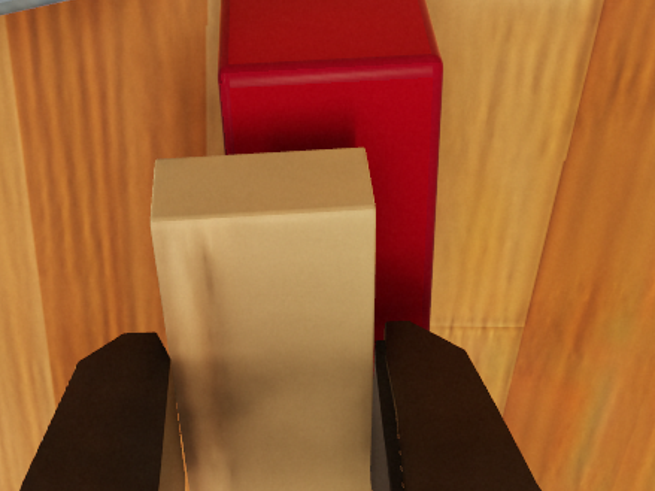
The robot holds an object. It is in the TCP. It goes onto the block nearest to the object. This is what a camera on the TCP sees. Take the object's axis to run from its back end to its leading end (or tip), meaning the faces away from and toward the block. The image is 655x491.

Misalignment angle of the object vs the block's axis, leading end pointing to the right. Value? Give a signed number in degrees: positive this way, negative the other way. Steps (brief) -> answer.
Leading end at [271, 329]
10 mm back along its center line: [274, 382]
If it were straight, that would be at [272, 381]
The difference has a component of 1.3 px to the right
At about 7.66 px/mm, that's 1.3 / 7.66 = 0.2 mm
Its back end leans asin(0.2 / 10) = 1° that way, so its leading end points to the left
Answer: -1

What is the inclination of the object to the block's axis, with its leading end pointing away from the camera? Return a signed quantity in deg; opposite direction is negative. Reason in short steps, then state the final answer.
Leading end at [271, 329]
10 mm back along its center line: [274, 382]
If it were straight, that would be at [272, 381]
The difference has a component of 0.4 px further from the camera
At about 5.36 px/mm, that's 0.4 / 5.36 = 0.1 mm
Its back end leans asin(0.1 / 10) = 1° that way, so its leading end points nearer to the camera
Answer: -1

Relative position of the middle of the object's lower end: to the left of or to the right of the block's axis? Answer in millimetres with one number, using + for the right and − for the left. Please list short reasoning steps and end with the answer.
Leading end at [271, 329], block at [334, 253]
Gap along the axis ≈ 10.6 mm
Pushed straight on, it lands at [270, 278]
Its miss has a component of 65.6 px to the left
Scale that way ≈ 6.97 px/mm
Offset = 65.6 / 6.97 = 9.4 mm
Answer: -9.4

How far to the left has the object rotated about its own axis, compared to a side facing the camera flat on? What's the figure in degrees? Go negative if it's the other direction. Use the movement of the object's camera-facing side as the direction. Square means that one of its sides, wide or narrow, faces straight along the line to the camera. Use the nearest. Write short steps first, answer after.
Across its leading end, its midline runs from [179, 334] to [363, 323]
Square to the camera, that would run from [179, 333] to [363, 324]
So it's rolled about 1° to the left
Answer: +1

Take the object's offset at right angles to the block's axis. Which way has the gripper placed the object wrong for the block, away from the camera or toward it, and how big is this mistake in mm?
Away from the camera, 3.9 mm.

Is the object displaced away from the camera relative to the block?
Yes

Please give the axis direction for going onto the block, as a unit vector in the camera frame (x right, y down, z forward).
[-0.02, -0.63, 0.78]
